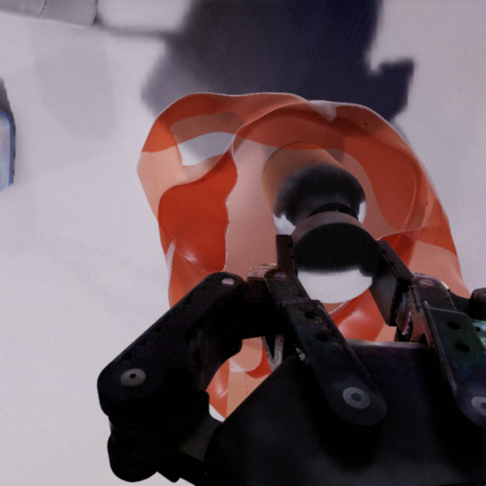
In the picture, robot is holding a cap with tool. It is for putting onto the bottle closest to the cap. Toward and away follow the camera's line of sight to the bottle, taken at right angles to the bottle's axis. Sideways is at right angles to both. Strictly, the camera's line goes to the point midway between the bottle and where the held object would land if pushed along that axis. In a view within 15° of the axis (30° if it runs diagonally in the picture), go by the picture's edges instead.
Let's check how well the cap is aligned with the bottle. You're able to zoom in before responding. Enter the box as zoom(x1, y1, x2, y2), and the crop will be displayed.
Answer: zoom(240, 150, 410, 320)
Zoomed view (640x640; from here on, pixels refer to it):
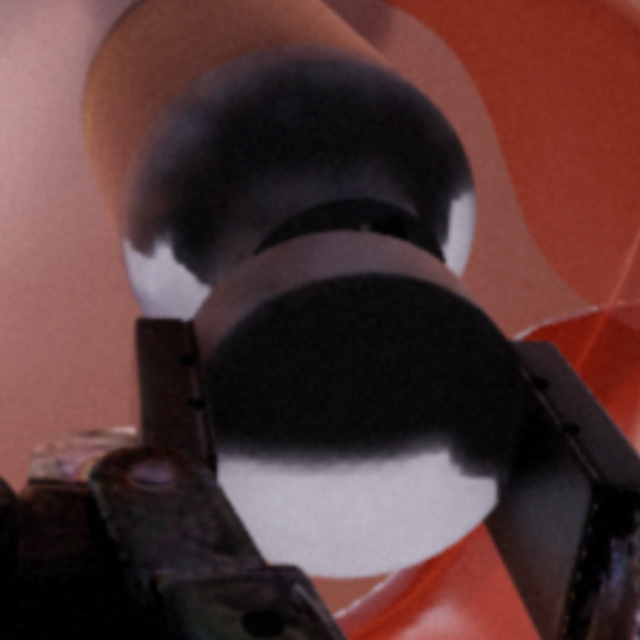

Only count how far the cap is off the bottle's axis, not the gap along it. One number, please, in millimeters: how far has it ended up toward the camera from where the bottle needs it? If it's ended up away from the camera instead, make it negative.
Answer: +6.0 mm

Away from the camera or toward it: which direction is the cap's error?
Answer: Toward the camera.

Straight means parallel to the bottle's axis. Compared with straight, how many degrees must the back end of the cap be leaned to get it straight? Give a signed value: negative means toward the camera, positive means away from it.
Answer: +7°

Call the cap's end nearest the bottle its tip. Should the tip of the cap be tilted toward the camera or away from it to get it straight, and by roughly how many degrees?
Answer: Toward the camera, 7°

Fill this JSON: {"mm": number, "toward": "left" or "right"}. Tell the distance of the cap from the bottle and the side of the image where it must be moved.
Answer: {"mm": 6.5, "toward": "right"}

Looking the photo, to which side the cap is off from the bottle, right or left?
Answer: Left

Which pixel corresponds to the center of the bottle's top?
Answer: (341, 300)

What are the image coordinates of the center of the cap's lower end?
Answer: (332, 381)

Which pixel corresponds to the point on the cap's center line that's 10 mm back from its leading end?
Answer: (347, 417)

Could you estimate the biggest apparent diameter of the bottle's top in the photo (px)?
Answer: 221 px

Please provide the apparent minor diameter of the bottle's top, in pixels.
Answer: 185 px

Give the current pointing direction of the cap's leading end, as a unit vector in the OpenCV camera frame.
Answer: [0.04, -0.39, 0.92]

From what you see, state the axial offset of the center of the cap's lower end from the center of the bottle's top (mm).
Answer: 26.0 mm

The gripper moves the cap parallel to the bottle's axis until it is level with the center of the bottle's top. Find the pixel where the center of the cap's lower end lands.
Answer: (282, 292)

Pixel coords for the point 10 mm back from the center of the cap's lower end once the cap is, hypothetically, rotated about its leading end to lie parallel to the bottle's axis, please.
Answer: (356, 422)

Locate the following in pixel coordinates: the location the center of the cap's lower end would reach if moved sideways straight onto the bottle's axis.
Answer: (399, 389)
